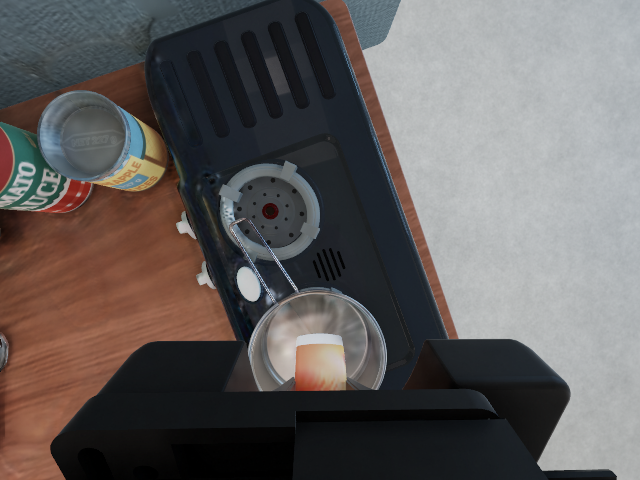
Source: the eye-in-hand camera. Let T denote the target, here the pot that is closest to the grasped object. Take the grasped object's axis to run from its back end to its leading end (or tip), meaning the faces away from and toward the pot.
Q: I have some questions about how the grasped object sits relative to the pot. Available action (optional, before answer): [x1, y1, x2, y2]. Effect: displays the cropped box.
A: [170, 210, 440, 480]
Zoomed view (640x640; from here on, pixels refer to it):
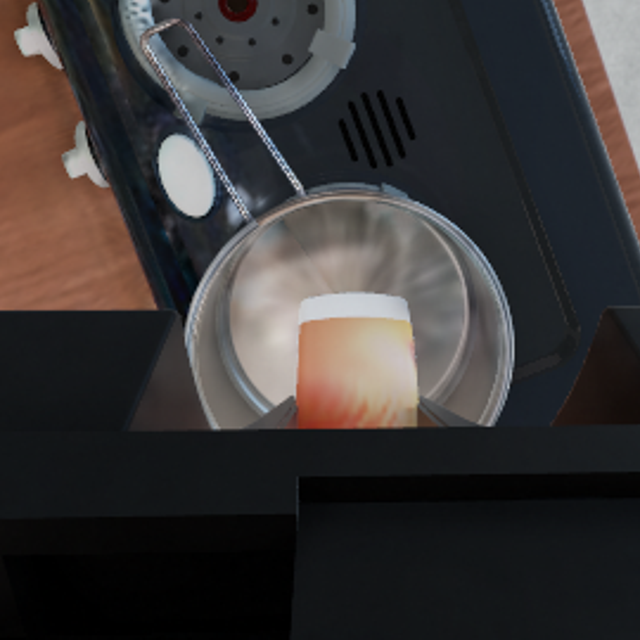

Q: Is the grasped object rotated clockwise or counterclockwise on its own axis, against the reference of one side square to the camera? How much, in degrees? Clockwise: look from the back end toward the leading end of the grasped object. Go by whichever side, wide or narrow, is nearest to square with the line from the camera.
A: 3.4° clockwise

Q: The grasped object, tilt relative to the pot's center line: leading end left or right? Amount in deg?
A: 0.3° left

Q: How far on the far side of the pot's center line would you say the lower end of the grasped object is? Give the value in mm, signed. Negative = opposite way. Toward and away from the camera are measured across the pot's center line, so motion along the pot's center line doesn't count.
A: +0.5

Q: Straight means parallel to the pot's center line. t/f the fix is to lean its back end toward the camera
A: false

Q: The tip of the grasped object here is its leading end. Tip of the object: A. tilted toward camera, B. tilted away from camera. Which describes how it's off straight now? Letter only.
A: B
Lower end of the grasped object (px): [353, 404]
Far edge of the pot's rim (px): [359, 507]
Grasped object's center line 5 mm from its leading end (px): [354, 415]
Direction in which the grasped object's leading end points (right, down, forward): [-0.03, 0.03, 1.00]
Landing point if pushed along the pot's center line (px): [351, 357]
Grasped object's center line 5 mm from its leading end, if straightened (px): [354, 416]
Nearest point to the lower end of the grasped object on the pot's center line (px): [353, 402]
